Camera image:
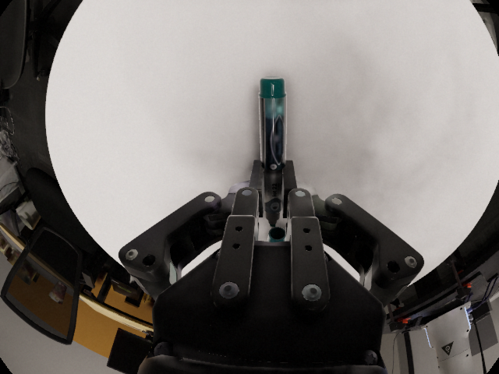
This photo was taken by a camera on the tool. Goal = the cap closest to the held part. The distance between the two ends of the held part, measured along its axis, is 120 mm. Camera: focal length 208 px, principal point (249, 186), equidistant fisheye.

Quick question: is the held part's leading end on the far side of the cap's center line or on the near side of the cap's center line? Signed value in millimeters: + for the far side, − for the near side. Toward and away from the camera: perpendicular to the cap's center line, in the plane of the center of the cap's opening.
-2.0

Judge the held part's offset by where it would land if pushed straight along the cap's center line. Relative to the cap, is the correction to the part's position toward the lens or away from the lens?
Away from the lens

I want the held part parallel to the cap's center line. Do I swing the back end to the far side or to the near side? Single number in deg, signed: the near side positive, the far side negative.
-1

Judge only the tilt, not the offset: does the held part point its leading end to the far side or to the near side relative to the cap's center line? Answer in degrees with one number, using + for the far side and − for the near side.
1

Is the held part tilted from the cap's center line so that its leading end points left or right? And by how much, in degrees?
1 deg right

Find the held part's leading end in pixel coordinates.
(273, 226)

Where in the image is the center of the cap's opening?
(277, 233)

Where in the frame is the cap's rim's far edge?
(277, 227)

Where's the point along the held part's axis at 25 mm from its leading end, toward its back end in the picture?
(273, 205)

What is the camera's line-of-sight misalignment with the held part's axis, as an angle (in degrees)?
40

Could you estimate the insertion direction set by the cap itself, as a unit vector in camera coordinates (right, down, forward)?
[0.05, 0.78, 0.62]

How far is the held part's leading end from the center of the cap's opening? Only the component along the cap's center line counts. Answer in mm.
12.4 mm

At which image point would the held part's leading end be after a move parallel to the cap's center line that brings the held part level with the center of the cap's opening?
(272, 234)
